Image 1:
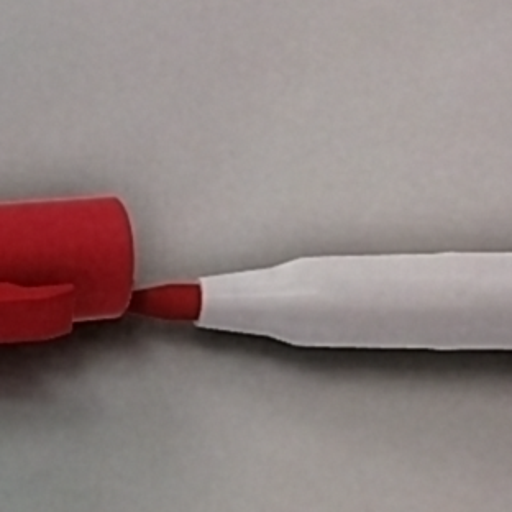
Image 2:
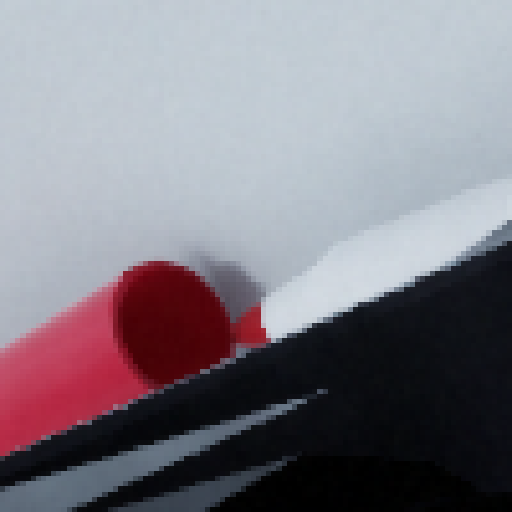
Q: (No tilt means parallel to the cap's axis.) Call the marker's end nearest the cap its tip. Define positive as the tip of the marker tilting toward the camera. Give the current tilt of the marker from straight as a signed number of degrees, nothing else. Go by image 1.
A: -6

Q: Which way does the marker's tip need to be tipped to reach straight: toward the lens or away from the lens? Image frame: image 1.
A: Toward the lens, by 6°.

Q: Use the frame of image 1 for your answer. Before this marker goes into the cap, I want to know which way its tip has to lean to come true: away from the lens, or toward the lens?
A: Toward the lens

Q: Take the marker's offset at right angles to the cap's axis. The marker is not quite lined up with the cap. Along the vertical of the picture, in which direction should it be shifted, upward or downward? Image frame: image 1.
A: Upward

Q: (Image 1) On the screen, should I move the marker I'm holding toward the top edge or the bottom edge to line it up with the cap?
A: top

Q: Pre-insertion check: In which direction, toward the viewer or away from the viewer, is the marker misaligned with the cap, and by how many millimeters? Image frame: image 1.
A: Away from the viewer, 2 mm

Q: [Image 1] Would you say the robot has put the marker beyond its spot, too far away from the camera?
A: Yes

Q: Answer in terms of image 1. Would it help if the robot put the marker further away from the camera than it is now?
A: No

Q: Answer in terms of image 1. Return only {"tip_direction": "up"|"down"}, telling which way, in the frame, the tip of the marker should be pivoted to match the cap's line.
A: {"tip_direction": "down"}

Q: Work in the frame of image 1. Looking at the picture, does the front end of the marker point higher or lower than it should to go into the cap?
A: higher

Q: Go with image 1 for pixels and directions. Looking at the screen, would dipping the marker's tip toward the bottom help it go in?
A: Yes
